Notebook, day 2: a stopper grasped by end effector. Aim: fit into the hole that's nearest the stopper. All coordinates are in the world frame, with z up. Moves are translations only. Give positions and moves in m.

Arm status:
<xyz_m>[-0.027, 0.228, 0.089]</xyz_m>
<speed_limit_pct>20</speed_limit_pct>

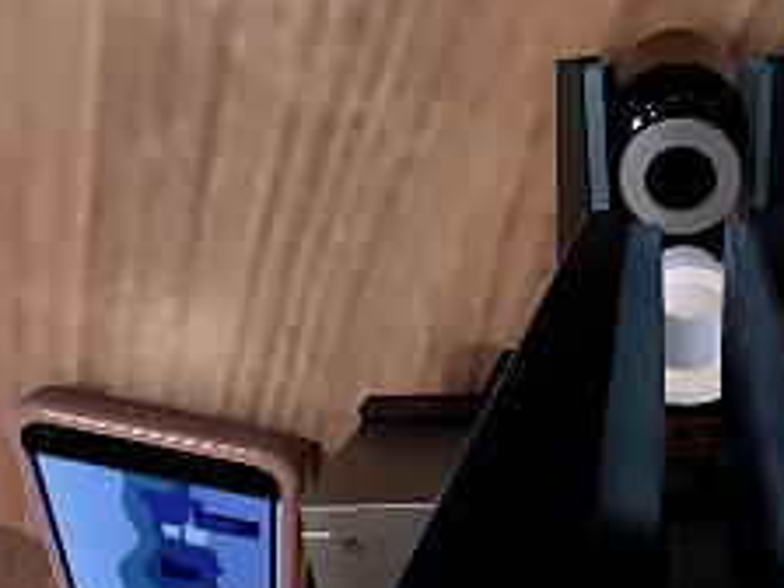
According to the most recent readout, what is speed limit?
20%

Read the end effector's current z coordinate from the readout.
0.089
